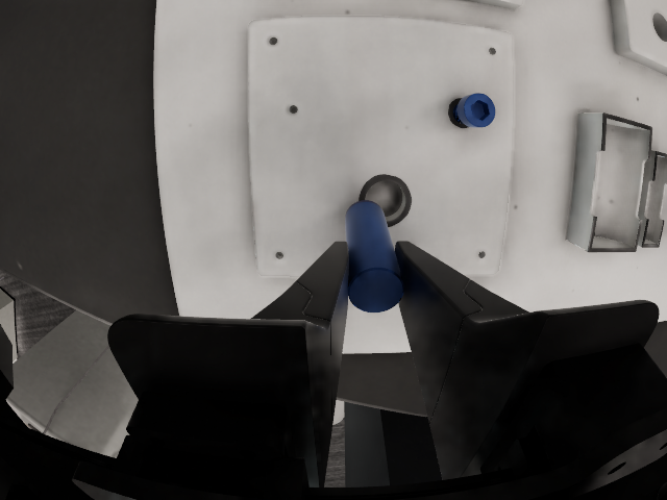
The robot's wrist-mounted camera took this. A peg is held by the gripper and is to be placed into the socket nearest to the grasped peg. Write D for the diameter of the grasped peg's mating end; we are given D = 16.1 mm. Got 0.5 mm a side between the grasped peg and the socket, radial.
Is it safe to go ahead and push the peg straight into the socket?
No. Tilt the peg's rear end 11° up in the image, pivoting on its leading end. Shift the peg 8.6 mm right and 6.6 mm up in the image. Then guide it straight in.

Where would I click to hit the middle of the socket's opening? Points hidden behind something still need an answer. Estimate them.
[385, 201]

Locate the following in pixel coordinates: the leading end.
[364, 218]

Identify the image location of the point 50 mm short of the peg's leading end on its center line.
[376, 291]

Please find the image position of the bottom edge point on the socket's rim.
[384, 221]

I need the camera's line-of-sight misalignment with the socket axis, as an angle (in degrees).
13°

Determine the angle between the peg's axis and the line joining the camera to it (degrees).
25°

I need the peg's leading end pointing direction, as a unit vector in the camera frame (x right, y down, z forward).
[0.01, -0.49, 0.87]

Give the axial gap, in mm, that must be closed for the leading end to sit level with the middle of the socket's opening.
Hard to tell when looking along the axis: about 0 to 4 mm. A side view would help.

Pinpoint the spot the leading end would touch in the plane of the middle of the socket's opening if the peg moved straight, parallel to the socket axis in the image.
[364, 216]
